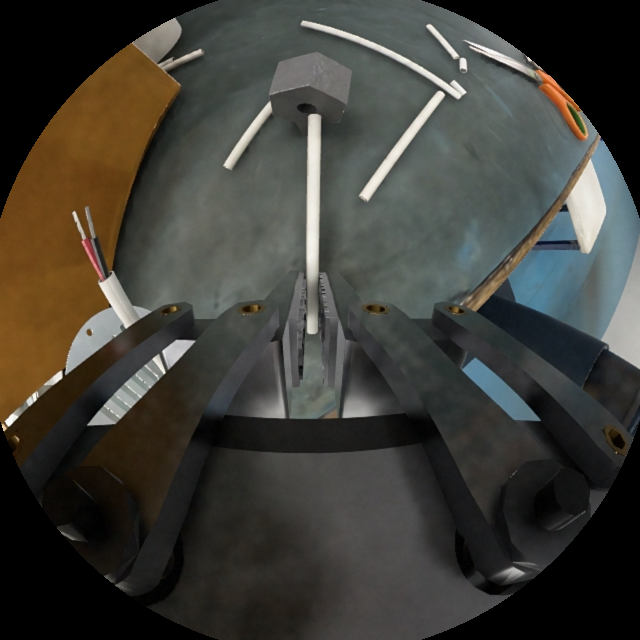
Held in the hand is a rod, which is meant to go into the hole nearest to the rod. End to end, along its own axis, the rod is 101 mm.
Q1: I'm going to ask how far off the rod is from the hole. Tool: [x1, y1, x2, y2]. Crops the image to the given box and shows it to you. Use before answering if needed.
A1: [280, 70, 380, 170]
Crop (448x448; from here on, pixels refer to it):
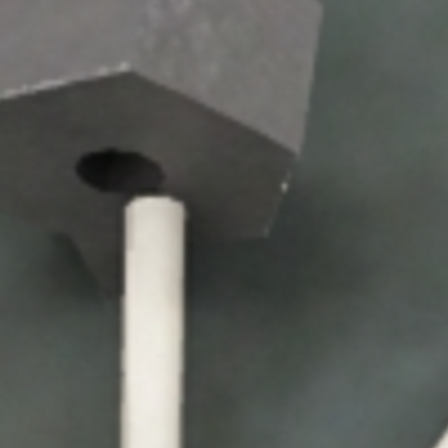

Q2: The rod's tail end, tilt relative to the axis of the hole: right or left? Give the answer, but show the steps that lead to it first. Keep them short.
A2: Leading end at (155, 207)
20 mm back along its center line: (152, 390)
If it were straight, that would be at (124, 380)
The difference has a component of 29.7 px right
At about 10.98 px/mm, that's 29.7 / 10.98 = 2.7 mm
Its tail end leans asin(2.7 / 20) = 8° that way, so its leading end points left
Final answer: Right

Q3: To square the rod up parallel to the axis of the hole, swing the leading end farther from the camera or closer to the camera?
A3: Farther

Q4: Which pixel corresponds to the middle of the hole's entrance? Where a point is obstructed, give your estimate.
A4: (119, 172)

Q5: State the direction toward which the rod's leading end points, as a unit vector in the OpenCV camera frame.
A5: [0.02, -0.90, -0.43]

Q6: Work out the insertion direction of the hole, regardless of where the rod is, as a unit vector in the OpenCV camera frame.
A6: [0.14, -0.94, -0.31]

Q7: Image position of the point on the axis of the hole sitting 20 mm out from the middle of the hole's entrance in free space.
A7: (86, 345)

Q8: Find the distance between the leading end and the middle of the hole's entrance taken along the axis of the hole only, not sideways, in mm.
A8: 2.0 mm

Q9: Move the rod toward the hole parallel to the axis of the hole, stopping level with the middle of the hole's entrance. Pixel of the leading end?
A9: (158, 192)
